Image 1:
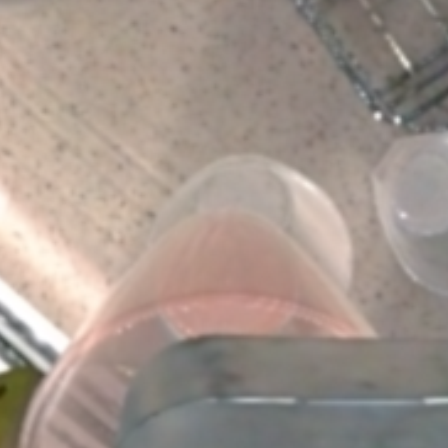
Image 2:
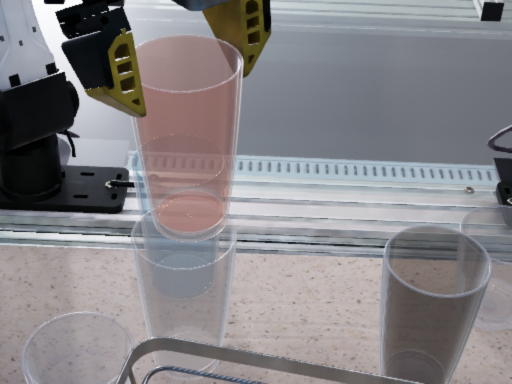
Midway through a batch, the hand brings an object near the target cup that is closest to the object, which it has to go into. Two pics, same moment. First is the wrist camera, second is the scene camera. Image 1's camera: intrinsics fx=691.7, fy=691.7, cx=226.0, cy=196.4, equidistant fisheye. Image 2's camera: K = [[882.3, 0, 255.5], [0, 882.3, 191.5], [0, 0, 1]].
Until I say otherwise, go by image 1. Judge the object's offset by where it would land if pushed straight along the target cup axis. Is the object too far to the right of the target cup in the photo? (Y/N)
N
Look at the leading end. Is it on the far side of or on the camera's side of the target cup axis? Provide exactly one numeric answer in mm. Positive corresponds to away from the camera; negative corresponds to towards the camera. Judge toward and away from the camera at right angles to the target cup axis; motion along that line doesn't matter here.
3.4
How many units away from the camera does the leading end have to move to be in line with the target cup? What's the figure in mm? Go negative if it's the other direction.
-3.4
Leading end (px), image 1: [225, 281]
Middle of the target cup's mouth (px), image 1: [249, 266]
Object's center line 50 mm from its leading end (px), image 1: [225, 328]
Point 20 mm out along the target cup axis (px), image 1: [250, 280]
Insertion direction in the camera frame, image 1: [0.01, -0.16, 0.99]
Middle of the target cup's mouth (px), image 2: [184, 234]
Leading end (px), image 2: [190, 218]
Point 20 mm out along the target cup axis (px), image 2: [183, 214]
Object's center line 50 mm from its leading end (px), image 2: [188, 167]
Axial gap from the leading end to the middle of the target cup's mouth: 8.6 mm
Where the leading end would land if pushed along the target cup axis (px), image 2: [190, 227]
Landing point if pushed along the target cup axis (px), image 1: [226, 275]
